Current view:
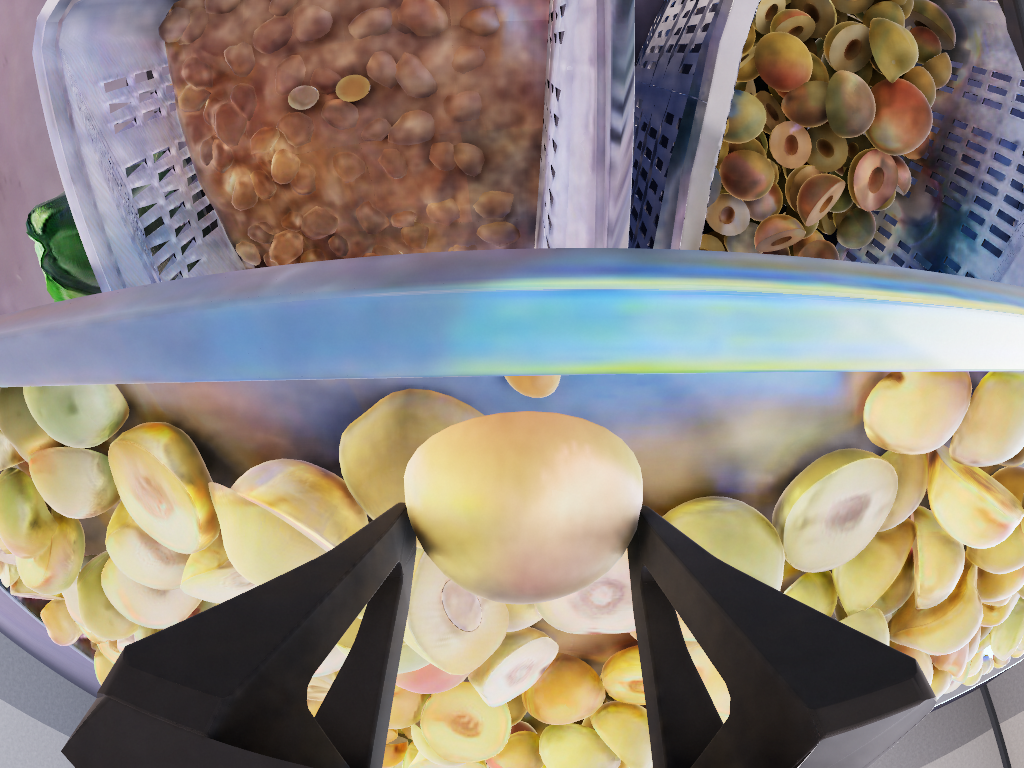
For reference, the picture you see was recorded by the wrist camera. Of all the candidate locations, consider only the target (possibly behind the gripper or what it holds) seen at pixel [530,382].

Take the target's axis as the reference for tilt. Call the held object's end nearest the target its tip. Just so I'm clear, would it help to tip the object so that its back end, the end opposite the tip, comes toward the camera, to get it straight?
Yes

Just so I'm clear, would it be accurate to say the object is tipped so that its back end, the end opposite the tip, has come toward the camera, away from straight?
No

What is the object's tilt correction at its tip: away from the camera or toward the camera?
The tip needs 5° away from the camera.

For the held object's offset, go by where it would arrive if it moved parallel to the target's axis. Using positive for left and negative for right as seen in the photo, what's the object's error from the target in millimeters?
+1.9 mm

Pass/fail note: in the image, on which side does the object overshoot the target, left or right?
Left

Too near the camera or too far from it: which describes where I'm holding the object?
Too near the camera.

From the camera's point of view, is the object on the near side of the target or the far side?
The near side.
